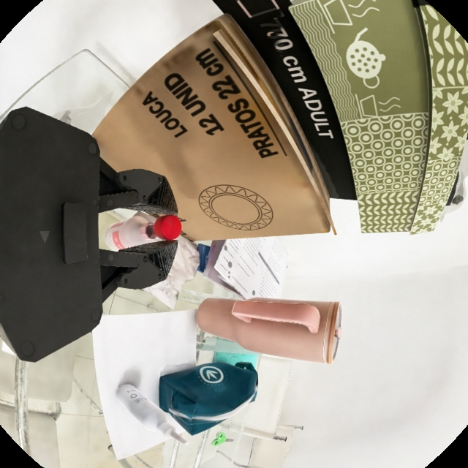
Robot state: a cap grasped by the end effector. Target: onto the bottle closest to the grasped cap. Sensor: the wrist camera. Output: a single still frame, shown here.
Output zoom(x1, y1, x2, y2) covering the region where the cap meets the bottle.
zoom(100, 180, 200, 280)
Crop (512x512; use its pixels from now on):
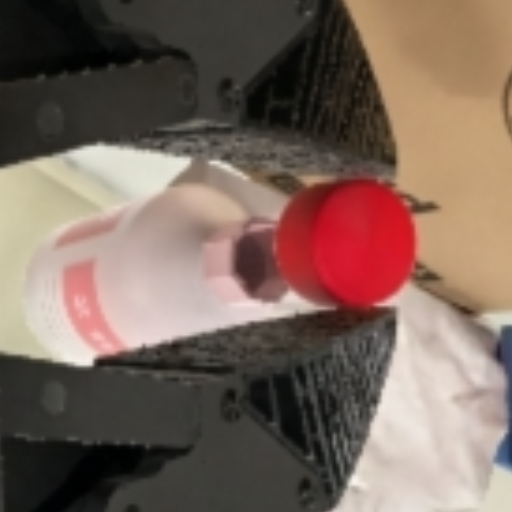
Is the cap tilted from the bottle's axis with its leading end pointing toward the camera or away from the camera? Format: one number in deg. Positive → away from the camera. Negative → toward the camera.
6
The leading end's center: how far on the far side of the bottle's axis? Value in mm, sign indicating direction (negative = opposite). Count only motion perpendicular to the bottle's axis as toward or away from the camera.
-2.4
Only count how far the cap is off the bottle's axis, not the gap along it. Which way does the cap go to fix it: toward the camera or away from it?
Away from the camera, 2.4 mm.
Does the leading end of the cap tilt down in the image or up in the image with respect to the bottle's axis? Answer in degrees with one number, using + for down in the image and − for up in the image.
-4
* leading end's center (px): (326, 244)
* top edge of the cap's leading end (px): (318, 182)
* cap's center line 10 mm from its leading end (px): (353, 243)
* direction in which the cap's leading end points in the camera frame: [-0.76, 0.00, 0.65]
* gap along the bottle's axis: 26.0 mm
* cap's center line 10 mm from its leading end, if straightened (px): (357, 239)
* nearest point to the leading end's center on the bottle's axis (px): (336, 246)
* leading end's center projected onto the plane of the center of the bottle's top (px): (256, 257)
